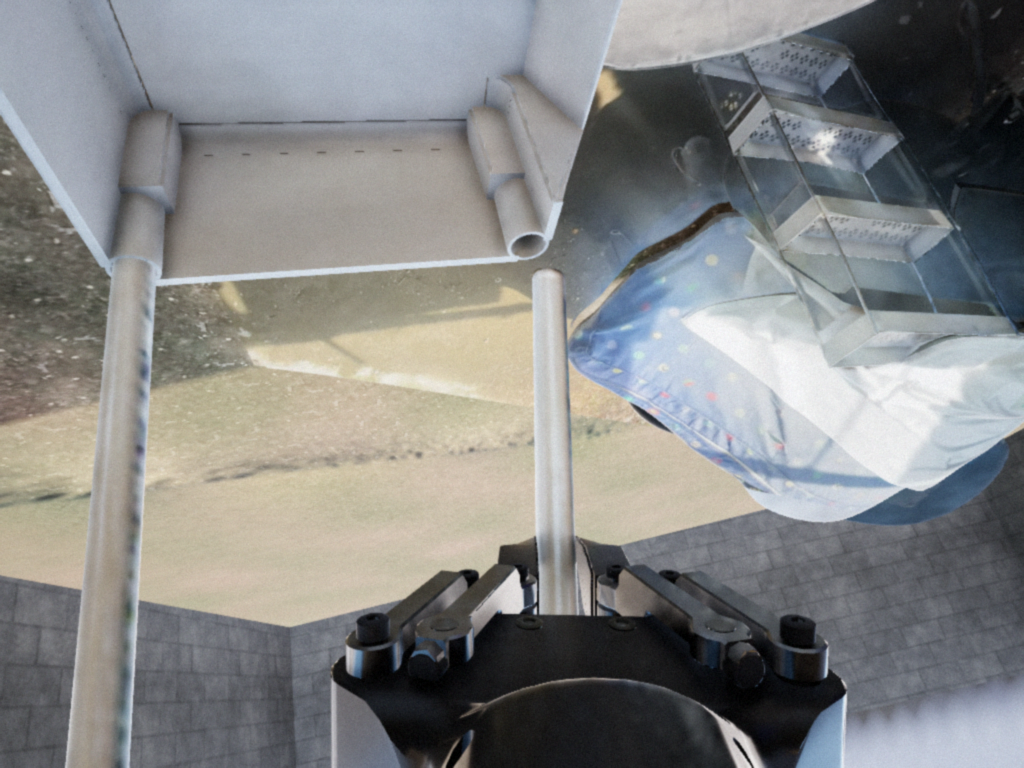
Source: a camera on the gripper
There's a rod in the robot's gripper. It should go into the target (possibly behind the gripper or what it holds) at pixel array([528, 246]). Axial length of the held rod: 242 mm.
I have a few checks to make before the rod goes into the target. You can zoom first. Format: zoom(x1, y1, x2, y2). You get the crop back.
zoom(450, 200, 660, 410)
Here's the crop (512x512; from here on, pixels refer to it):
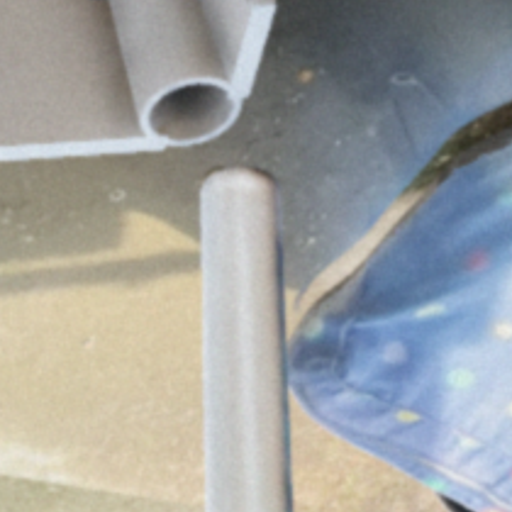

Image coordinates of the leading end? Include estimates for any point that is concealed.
[240, 189]

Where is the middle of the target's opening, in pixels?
[191, 112]

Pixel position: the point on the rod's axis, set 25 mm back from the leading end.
[243, 309]

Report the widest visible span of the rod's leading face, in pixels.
79

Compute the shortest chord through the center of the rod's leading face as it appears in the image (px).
46

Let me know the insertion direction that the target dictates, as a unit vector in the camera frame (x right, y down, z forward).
[-0.20, -0.88, 0.44]

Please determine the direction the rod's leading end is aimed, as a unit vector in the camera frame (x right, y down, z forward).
[0.00, -0.90, 0.43]

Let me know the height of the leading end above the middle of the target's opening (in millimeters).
9.4

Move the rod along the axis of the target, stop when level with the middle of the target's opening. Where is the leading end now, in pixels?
[229, 148]

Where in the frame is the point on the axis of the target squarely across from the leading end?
[202, 155]

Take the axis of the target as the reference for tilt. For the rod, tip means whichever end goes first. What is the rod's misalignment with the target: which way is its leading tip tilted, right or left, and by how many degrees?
Right, 12 degrees

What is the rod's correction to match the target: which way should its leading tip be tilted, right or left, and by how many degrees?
Left, 12 degrees

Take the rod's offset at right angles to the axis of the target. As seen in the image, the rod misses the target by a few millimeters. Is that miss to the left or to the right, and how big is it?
To the right, 4.8 mm

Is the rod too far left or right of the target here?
right

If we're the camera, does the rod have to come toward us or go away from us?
toward us

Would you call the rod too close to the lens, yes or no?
No

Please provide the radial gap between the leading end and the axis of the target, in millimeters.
13.9
